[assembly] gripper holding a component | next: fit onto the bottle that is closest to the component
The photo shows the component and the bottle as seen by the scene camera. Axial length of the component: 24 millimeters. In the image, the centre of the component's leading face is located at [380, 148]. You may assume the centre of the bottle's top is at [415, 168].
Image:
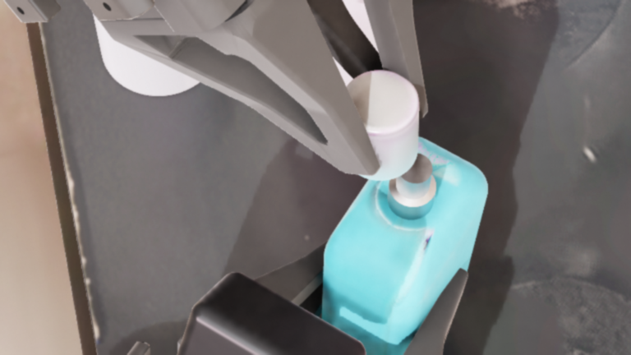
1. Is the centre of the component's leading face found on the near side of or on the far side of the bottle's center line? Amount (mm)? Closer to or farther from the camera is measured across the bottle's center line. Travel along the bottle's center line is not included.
0.2 mm to the far side
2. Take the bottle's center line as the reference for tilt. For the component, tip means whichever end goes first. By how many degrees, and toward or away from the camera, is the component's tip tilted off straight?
4 degrees, toward the camera.
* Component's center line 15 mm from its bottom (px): [380, 119]
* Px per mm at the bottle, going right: 3.5
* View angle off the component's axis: 32 degrees
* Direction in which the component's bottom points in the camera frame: [0.04, 0.52, 0.86]
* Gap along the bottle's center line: 8.9 mm
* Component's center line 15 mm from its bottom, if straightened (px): [382, 122]
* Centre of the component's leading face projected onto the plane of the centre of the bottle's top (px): [379, 163]
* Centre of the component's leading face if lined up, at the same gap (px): [417, 153]
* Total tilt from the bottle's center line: 5 degrees
